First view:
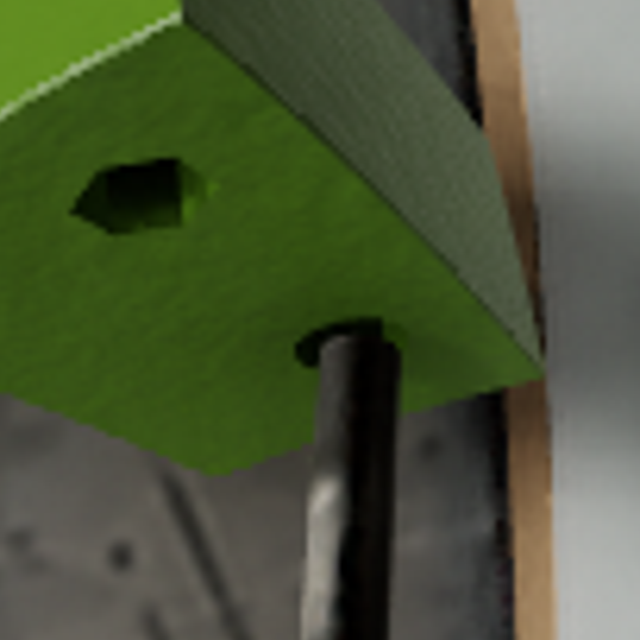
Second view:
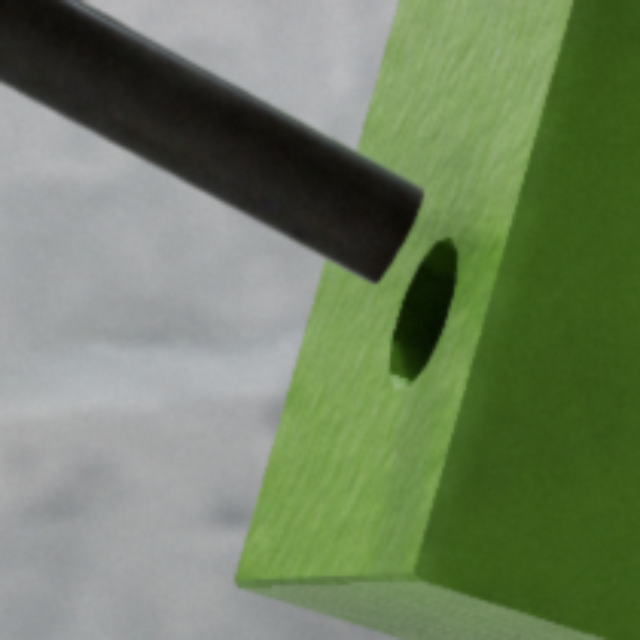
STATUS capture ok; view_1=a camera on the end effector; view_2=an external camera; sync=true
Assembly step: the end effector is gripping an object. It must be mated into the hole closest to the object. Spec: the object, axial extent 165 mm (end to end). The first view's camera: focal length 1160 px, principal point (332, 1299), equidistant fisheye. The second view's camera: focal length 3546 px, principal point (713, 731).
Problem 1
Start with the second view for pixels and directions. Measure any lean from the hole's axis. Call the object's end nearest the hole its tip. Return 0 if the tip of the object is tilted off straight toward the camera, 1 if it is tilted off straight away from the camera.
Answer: 0

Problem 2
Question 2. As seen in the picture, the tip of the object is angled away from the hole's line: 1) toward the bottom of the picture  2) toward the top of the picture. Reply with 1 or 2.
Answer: 1

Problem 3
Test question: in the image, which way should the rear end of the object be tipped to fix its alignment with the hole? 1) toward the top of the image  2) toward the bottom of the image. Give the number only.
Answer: 2

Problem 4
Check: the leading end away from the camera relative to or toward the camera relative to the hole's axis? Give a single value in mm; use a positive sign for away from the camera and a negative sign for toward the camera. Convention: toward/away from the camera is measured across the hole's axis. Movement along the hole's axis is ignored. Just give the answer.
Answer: -1.3

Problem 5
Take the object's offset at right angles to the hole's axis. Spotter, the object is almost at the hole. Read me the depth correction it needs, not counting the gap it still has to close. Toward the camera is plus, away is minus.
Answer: -1.3 mm

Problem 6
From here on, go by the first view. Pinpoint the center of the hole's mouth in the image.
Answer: (352, 345)

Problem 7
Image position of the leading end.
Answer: (360, 355)

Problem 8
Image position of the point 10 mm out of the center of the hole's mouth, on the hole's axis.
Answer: (369, 438)

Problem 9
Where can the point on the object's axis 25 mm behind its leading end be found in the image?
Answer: (346, 606)

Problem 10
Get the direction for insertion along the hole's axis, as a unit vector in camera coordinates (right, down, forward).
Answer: [-0.14, -0.95, -0.29]

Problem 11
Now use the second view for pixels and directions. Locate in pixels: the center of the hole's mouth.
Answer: (422, 314)

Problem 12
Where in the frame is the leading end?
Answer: (399, 237)

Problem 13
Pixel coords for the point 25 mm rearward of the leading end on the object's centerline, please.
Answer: (39, 40)

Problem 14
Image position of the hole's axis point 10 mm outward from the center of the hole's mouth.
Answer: (278, 263)

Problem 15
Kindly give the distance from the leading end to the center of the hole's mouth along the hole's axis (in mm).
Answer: 3.5 mm

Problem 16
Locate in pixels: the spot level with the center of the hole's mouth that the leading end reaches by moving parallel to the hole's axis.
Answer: (449, 255)

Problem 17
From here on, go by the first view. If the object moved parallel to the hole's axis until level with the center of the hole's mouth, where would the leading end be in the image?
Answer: (354, 323)

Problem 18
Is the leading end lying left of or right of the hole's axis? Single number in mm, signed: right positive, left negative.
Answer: 0.5

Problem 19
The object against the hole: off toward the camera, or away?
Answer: toward the camera

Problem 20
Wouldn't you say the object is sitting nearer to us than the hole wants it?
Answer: Yes
